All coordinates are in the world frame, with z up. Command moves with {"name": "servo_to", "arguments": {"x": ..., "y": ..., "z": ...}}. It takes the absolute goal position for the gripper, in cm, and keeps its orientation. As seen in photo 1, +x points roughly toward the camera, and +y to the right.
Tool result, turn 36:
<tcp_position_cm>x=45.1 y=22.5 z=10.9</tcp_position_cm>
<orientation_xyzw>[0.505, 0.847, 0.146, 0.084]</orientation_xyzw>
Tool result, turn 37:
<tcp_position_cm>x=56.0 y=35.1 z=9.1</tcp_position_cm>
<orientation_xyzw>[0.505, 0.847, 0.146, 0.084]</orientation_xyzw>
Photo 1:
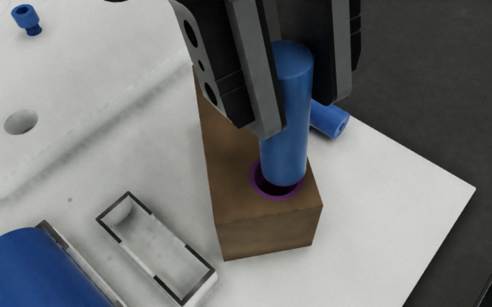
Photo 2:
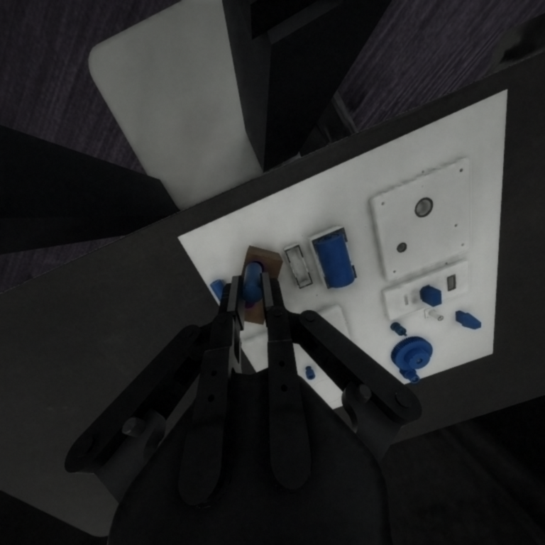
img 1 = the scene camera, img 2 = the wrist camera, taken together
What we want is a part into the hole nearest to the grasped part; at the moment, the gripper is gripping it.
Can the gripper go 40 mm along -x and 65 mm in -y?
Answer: {"name": "servo_to", "arguments": {"x": 52.0, "y": 28.6, "z": 9.1}}
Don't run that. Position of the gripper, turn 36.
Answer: x=45.1 y=22.5 z=10.9
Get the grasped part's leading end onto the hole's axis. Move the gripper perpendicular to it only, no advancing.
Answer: {"name": "servo_to", "arguments": {"x": 56.0, "y": 34.9, "z": 9.1}}
